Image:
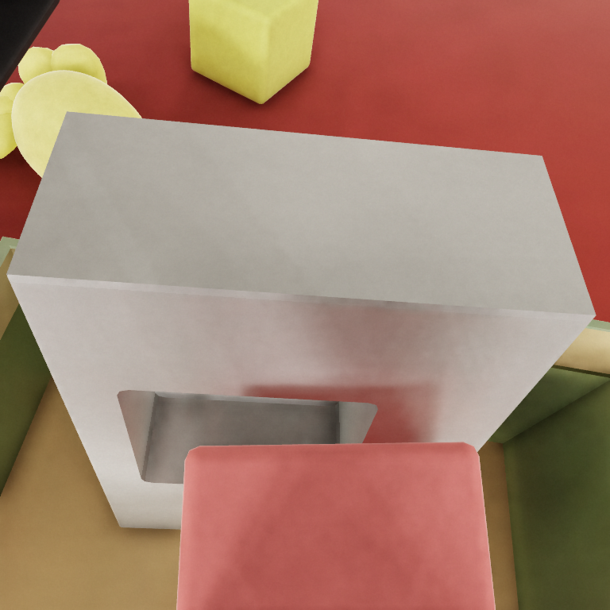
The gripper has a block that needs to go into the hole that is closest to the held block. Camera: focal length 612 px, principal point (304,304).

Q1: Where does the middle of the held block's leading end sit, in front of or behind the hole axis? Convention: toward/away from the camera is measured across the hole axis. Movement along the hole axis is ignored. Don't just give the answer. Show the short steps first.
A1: Leading end at (329,458), hole at (245,448)
Gap along the axis ≈ 8.2 mm
Pushed straight in, it lands at (329,428)
Its miss has a component of 21.1 px toward the viewer
Scale that way ≈ 1.51 px/mm
Offset = 21.1 / 1.51 = 14.0 mm
Answer: in front
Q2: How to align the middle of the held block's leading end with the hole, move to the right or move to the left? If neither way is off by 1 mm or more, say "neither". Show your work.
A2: Leading end at (329,458), hole at (245,448)
Gap along the axis ≈ 8.2 mm
Pushed straight in, it lands at (329,428)
Its miss has a component of 82.6 px to the right
Scale that way ≈ 3.69 px/mm
Offset = 82.6 / 3.69 = 22.4 mm
Answer: left
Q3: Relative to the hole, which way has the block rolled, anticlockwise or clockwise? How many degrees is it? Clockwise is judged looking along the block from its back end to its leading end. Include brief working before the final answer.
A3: Across its leading end, its midline runs from (211,459) to (449,456)
Matched to the hole, that would run from (209,457) to (445,458)
So it's rolled about 8° anticlockwise
Answer: anticlockwise, 8°
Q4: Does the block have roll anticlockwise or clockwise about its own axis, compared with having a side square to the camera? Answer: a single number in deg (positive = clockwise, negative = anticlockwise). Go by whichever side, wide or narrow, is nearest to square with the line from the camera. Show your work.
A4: Across its leading end, its midline runs from (211,459) to (449,456)
Square to the camera, that would run from (211,460) to (449,456)
So it's rolled about 1° clockwise
Answer: 1
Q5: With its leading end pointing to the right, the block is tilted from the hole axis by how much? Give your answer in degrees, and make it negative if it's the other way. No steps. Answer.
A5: -1
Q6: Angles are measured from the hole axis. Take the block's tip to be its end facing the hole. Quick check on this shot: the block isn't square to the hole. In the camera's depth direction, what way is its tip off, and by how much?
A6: Toward the camera, 16°
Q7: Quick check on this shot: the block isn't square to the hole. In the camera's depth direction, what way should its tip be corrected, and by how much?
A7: Away from the camera, 16°
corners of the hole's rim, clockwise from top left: (115,389), (380,403), (340,490), (142,482)
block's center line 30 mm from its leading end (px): (332,587)
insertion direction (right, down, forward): [0.00, -0.81, 0.59]
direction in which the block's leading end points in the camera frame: [-0.01, -0.94, 0.35]
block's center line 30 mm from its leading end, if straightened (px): (332,585)
